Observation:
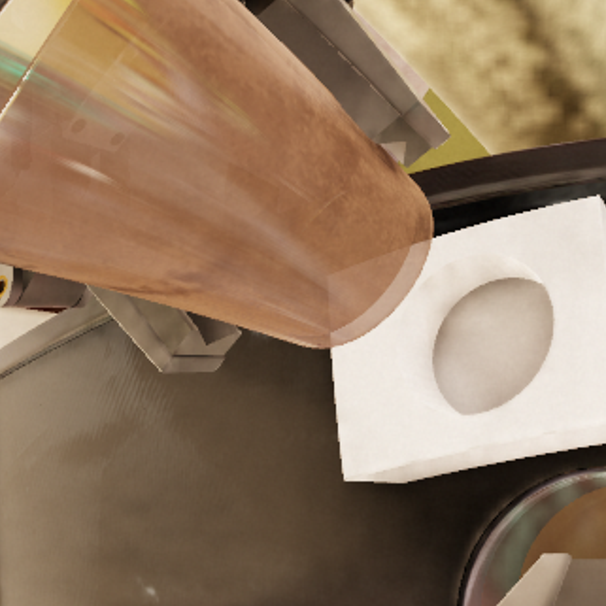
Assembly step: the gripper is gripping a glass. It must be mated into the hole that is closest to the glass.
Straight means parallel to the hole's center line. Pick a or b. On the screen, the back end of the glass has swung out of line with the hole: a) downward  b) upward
b

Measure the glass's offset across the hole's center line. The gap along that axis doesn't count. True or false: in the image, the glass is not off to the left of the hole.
False

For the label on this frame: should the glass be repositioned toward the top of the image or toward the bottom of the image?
Bottom

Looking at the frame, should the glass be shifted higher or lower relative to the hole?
Lower

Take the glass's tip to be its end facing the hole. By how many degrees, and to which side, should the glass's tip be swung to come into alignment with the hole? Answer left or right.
5 degrees, left

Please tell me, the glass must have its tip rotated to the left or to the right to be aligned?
To the left.

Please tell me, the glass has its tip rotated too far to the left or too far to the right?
Too far to the right.
